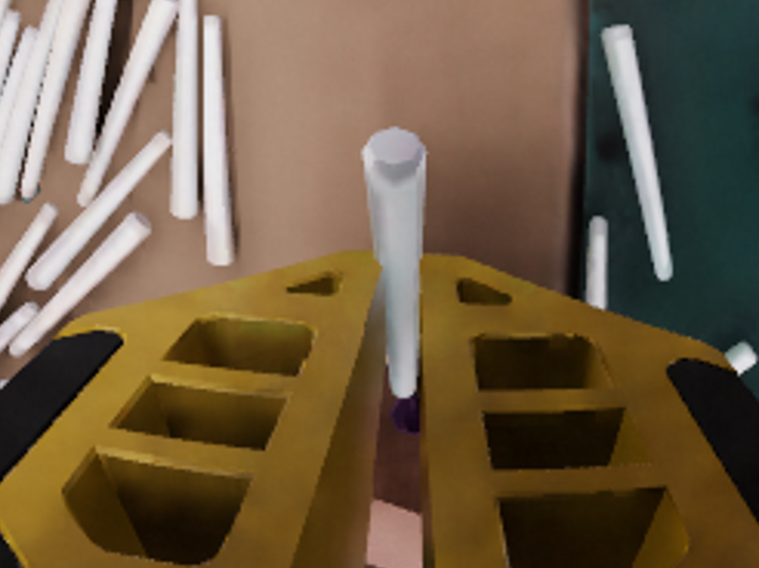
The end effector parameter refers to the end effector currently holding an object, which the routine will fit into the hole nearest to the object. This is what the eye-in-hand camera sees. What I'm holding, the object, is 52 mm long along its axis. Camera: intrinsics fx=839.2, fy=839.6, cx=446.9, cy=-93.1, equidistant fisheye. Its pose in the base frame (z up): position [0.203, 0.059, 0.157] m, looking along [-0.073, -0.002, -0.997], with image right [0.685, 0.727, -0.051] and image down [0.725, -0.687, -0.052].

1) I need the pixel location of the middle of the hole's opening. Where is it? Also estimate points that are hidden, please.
(414, 414)

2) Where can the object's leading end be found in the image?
(403, 389)

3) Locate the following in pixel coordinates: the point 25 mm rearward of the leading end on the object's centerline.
(400, 297)

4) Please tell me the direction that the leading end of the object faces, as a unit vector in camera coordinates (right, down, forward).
[-0.02, 0.85, 0.52]

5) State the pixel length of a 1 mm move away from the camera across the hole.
5.9

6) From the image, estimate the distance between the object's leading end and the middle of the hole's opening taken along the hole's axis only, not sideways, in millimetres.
9.3 mm

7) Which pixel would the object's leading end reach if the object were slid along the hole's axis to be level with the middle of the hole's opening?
(411, 416)

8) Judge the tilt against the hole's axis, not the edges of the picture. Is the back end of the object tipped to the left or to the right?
right

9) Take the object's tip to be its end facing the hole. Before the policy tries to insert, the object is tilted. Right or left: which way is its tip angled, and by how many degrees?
Left, 5 degrees

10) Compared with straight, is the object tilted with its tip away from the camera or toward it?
It's tilted with its tip away from the camera.

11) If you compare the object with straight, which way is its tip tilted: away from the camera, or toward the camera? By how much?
Away from the camera, 2 degrees

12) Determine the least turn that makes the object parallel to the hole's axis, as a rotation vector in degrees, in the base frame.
[2, -2, 5]

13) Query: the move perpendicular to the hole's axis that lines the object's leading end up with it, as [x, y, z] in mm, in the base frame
[0.1, 0.4, -0.3]

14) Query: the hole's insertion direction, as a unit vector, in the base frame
[0.64, -0.53, -0.56]
